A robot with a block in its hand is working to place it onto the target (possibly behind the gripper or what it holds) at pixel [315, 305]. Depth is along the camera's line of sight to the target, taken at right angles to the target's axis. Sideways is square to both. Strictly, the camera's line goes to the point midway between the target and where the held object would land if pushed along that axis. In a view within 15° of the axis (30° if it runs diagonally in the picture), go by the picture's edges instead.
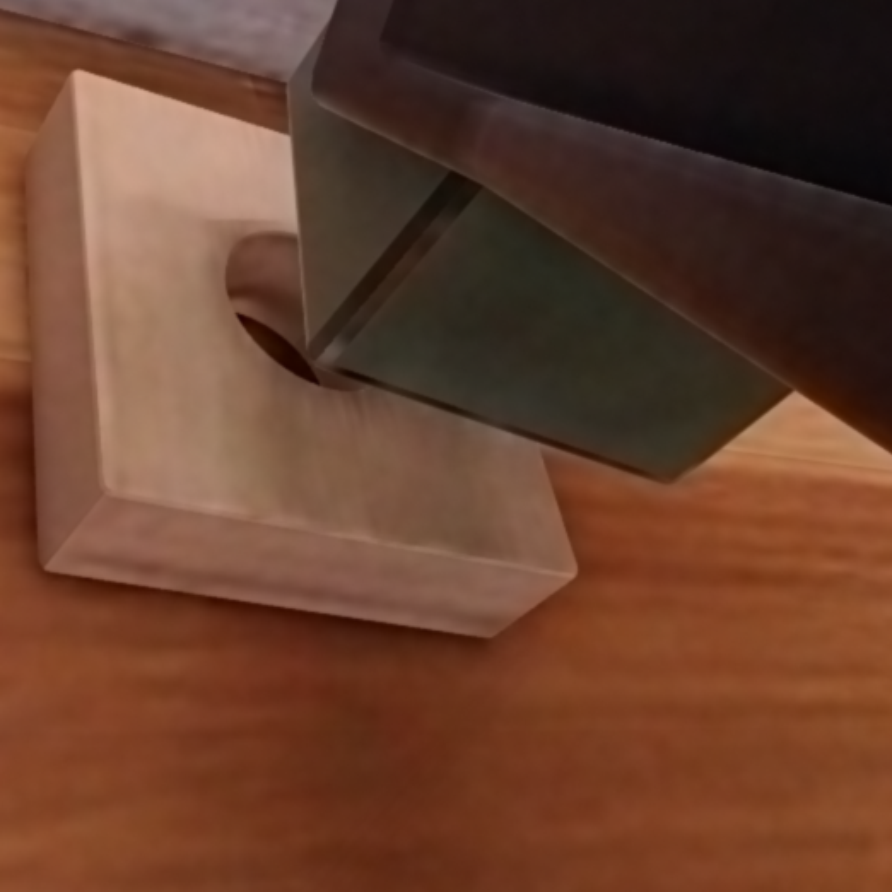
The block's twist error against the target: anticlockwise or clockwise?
The twist error is clockwise.

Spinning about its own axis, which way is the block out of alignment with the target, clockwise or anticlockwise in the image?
It's out clockwise.

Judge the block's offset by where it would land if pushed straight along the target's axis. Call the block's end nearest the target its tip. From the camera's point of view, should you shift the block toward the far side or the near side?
The far side

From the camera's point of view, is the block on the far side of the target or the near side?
The near side

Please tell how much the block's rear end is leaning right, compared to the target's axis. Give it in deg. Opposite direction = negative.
-0.9

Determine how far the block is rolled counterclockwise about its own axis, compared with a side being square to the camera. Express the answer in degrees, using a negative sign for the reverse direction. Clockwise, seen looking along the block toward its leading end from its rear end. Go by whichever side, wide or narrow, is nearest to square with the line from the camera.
35.4
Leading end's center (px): (464, 278)
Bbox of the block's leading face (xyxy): [279, 84, 675, 498]
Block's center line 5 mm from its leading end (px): (506, 233)
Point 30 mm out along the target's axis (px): (540, 44)
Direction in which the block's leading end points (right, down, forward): [-0.43, 0.63, 0.65]
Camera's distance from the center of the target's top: 11.1 cm
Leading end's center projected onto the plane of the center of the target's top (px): (353, 393)
